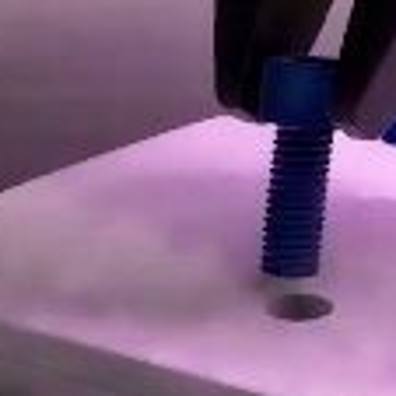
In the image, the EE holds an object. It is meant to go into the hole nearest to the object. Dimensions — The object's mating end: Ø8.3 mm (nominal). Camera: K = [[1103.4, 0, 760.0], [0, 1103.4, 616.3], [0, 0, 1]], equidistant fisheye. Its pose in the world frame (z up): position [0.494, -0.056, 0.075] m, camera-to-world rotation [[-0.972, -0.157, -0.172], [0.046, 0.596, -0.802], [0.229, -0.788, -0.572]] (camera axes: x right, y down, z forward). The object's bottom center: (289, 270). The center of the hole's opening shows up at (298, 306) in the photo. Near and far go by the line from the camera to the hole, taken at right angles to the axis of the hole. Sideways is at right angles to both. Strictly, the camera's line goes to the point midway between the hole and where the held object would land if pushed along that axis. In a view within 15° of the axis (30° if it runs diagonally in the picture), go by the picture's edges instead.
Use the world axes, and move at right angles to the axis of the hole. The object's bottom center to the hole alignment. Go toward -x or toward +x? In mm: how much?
3.9 mm -x
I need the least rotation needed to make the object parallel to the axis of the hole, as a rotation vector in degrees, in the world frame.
[-4, 1, 0]
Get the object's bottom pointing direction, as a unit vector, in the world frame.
[0.02, 0.07, -1.00]
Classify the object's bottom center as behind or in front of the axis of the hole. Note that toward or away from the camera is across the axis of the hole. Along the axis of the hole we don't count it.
Behind
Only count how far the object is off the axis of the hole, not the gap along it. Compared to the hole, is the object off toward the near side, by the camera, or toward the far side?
Toward the far side, 8.5 mm.
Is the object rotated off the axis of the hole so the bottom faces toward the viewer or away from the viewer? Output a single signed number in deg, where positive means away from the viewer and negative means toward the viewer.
-4
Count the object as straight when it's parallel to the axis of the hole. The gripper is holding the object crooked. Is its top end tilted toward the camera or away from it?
away
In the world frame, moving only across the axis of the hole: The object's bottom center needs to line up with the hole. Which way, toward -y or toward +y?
+y
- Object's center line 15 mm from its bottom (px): (301, 161)
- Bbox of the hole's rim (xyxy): [263, 293, 332, 319]
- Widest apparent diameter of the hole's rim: 69 px
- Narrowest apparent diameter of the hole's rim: 26 px
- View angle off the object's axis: 73 degrees
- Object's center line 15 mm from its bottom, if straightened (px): (296, 163)
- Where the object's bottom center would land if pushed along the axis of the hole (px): (289, 282)
